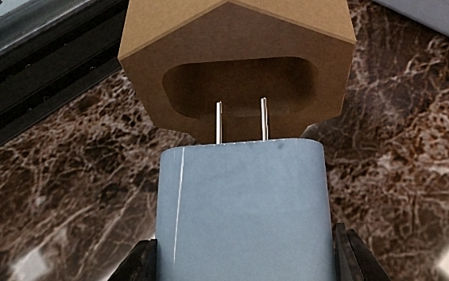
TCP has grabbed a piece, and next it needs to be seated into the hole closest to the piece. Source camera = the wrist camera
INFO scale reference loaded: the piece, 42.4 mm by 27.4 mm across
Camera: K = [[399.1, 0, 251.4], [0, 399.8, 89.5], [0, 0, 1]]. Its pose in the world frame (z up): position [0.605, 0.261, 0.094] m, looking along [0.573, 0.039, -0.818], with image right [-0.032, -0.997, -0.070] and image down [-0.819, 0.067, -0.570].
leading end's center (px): [243, 101]
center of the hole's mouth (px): [241, 91]
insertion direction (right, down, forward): [-0.03, -0.82, 0.57]
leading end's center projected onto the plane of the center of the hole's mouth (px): [243, 94]

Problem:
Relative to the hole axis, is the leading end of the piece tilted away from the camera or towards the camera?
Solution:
towards

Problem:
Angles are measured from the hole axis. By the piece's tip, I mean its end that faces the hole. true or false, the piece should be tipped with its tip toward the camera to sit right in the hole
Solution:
false

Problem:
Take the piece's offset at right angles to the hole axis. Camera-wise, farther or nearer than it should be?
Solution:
Farther

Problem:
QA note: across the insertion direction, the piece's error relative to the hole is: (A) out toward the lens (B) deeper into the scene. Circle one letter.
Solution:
B

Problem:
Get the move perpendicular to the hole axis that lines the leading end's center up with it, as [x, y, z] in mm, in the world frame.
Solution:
[0.0, 0.2, 1.6]

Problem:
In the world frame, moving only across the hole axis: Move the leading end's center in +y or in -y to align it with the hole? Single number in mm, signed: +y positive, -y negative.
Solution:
0.2

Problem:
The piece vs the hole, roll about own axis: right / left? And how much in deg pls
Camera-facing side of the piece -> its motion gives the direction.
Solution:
7° left

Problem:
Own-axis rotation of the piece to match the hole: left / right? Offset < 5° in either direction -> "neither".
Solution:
right

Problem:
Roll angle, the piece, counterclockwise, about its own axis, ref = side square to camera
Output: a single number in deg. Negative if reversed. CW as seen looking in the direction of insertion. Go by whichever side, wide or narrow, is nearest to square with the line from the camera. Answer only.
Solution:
11

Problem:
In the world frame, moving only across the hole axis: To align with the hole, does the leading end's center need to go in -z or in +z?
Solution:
+z
